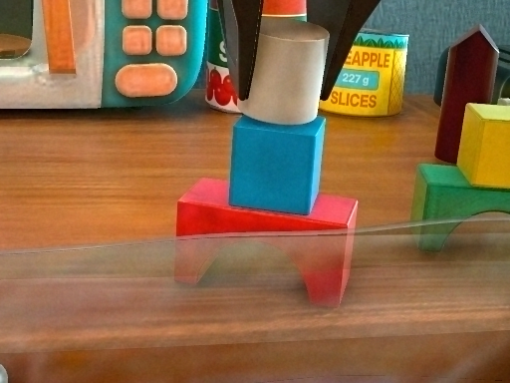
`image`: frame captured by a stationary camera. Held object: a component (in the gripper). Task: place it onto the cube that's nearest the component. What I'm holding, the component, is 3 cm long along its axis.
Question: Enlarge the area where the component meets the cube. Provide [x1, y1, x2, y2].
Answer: [140, 0, 350, 210]
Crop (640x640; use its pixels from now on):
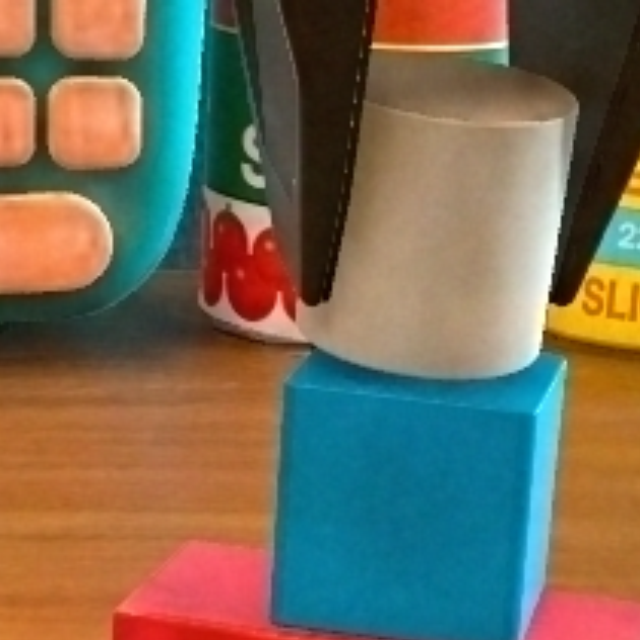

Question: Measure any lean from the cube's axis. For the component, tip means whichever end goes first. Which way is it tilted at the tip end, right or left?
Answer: left

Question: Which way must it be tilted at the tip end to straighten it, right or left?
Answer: right

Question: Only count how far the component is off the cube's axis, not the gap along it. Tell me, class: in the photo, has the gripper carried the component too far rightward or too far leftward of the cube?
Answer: It has carried it too far leftward.

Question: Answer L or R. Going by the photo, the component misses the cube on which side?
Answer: L

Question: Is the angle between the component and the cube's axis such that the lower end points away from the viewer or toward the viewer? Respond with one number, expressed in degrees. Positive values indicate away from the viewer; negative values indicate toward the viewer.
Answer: 7.3

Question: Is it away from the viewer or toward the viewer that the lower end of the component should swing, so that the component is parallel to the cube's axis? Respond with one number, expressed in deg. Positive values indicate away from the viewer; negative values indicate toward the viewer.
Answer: -7.3

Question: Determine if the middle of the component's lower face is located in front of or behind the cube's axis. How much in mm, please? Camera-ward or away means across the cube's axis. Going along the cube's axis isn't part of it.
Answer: 3.0 mm behind

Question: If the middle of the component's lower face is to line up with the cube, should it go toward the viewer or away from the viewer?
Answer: toward
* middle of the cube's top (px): (429, 368)
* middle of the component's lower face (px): (417, 335)
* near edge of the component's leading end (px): (412, 378)
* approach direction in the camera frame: [-0.07, 0.95, 0.31]
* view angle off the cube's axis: 76.7°
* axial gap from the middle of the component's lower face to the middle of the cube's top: 3.1 mm
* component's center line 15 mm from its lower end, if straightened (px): (427, 207)
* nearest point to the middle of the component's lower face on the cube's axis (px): (431, 342)
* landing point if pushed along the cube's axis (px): (414, 361)
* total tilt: 7.9°
